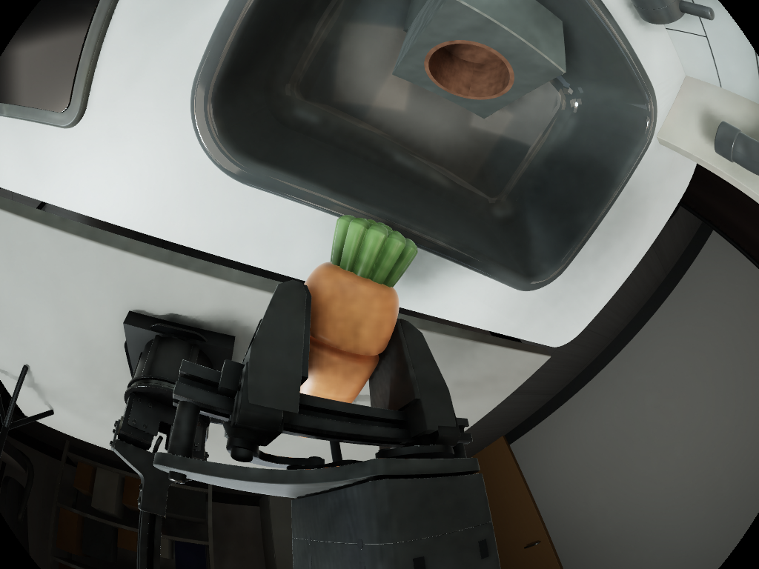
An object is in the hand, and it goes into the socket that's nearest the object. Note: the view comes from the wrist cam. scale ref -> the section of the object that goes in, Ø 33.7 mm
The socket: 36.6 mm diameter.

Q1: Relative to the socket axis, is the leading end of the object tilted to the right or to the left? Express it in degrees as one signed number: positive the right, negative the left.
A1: 8
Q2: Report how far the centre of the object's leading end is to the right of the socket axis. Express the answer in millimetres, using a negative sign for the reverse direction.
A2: -18.7
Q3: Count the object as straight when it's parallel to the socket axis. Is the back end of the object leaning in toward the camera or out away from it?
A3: away
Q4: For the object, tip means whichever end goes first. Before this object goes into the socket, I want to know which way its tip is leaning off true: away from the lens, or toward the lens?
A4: Toward the lens
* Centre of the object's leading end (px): [383, 223]
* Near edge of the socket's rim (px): [477, 46]
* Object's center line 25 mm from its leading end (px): [356, 286]
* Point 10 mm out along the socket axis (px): [465, 88]
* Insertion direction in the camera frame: [0.26, -0.97, -0.01]
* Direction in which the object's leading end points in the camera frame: [0.39, -0.92, -0.07]
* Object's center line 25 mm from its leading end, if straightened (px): [365, 289]
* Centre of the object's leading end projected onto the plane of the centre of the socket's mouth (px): [427, 62]
